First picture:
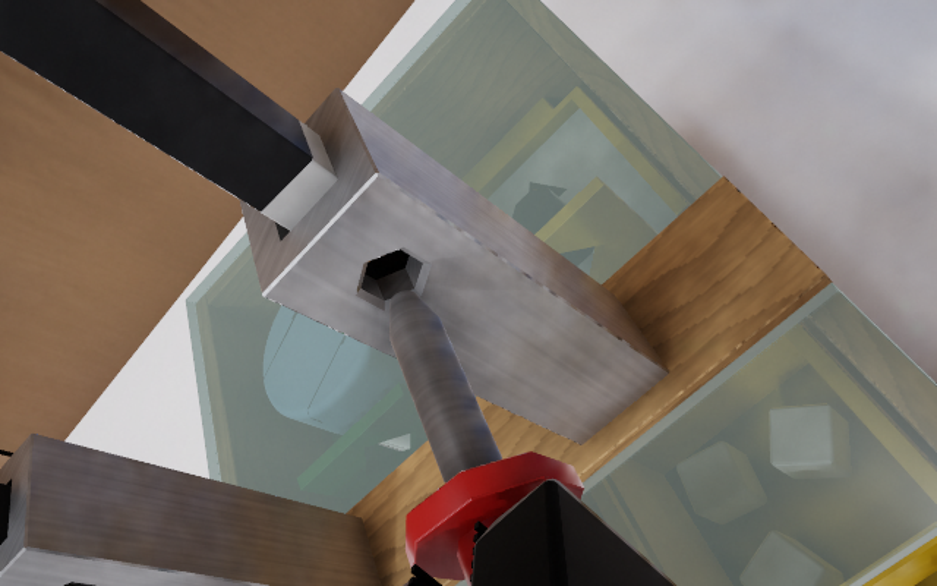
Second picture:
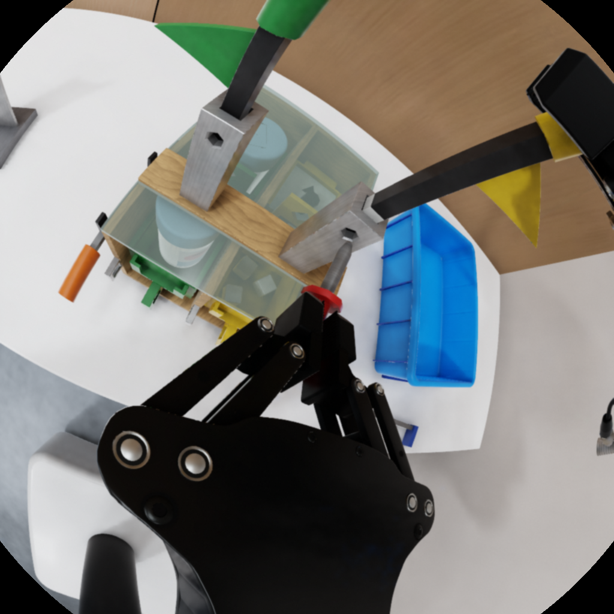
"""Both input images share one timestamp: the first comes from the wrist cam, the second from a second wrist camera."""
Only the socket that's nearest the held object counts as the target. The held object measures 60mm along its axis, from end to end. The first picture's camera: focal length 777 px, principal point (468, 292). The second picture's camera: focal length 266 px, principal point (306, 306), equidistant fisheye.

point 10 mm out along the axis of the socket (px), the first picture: (417, 336)
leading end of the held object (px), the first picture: (402, 299)
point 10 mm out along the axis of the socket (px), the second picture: (342, 252)
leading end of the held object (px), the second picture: (349, 243)
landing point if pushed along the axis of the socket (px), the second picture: (352, 234)
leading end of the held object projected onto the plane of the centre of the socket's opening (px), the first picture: (390, 270)
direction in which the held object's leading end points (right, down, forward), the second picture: [0.43, -0.85, 0.30]
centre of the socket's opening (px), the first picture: (393, 279)
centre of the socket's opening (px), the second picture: (349, 234)
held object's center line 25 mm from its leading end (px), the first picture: (480, 486)

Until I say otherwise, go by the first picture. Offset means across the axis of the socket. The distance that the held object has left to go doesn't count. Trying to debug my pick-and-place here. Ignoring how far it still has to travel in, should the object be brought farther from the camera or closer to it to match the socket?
Farther

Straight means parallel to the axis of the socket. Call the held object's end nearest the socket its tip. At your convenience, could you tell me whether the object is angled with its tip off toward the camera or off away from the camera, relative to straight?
Toward

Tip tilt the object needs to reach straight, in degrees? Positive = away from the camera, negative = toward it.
+5°
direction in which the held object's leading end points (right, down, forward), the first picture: [-0.34, -0.70, 0.63]
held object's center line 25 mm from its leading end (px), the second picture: (325, 292)
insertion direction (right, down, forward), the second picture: [0.36, -0.87, 0.33]

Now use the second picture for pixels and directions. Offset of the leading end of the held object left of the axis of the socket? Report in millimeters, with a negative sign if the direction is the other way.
-1
